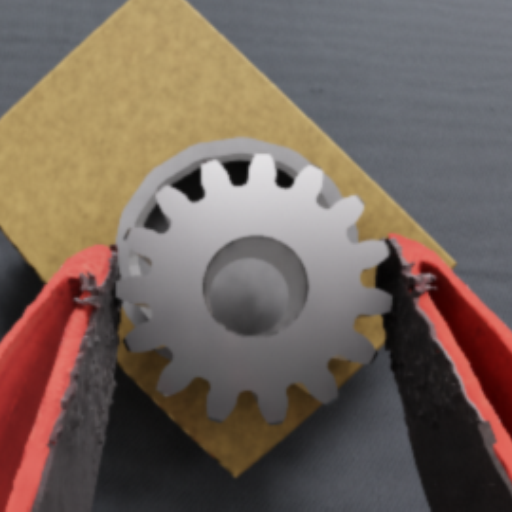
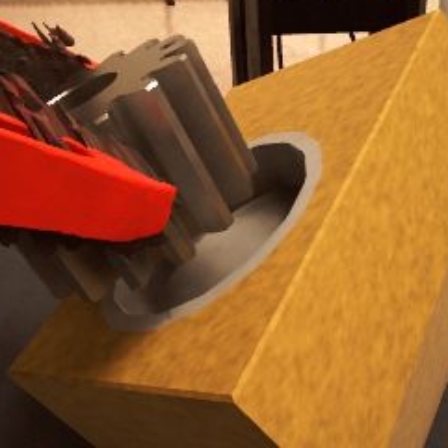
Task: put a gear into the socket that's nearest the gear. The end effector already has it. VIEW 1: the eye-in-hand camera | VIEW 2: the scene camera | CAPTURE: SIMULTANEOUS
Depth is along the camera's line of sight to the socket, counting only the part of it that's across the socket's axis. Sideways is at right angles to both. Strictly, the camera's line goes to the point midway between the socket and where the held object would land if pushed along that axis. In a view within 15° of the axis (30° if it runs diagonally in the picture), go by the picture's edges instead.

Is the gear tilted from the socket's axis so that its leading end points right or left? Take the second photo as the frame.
Left
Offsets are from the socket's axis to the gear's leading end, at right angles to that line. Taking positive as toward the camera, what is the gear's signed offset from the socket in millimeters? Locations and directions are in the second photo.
+1 mm
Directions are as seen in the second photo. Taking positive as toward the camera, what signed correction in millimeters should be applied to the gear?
-1 mm
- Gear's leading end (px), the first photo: (249, 296)
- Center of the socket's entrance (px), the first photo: (236, 259)
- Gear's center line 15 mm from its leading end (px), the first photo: (252, 291)
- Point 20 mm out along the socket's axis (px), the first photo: (236, 265)
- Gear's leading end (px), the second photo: (152, 219)
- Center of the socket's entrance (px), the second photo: (207, 221)
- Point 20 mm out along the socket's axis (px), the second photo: (138, 141)
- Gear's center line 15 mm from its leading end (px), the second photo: (109, 150)
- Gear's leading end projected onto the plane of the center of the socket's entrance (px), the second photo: (179, 248)
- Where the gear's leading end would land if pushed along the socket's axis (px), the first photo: (248, 292)
